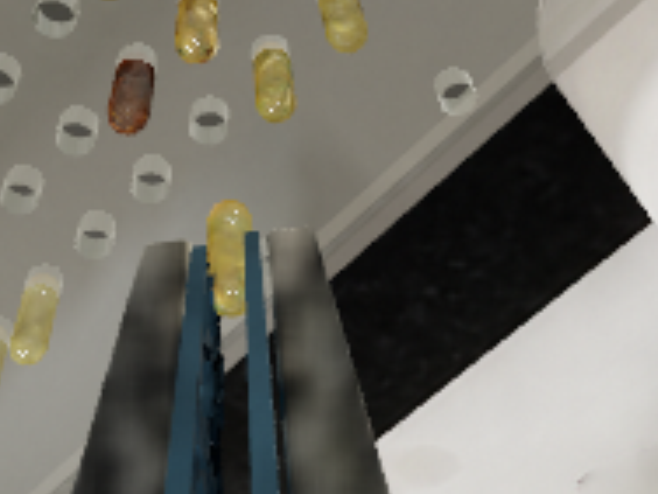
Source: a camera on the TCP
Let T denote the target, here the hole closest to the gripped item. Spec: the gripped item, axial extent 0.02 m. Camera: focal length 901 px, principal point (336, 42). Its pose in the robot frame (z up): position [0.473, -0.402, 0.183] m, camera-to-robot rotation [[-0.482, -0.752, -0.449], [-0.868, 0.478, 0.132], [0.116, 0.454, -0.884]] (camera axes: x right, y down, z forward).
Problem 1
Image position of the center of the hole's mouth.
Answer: (209, 129)
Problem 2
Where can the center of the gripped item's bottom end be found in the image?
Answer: (229, 208)
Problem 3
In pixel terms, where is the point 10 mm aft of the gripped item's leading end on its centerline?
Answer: (230, 256)
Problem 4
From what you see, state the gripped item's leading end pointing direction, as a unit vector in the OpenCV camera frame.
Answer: [-0.13, -0.46, 0.88]
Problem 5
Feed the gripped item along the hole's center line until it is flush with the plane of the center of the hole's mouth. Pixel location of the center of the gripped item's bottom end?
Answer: (227, 109)
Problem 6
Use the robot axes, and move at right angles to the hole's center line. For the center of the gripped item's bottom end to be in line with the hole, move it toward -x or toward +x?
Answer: -x
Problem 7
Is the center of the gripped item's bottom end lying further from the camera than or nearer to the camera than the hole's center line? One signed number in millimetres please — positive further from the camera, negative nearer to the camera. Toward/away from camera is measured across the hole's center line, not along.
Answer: -4
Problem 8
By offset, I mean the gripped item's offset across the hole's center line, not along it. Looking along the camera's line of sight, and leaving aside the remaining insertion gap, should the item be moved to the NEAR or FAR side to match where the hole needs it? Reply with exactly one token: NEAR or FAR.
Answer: FAR
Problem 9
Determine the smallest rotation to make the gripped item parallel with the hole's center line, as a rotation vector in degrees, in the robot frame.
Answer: [0, 1, 0]
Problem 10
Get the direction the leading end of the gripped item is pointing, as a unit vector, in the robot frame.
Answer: [0.02, 0.00, -1.00]
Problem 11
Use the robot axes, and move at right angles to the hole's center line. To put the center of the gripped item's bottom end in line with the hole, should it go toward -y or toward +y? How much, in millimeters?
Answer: 4 mm +y
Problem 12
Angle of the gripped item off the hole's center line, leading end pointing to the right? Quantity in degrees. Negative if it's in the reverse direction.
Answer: -1
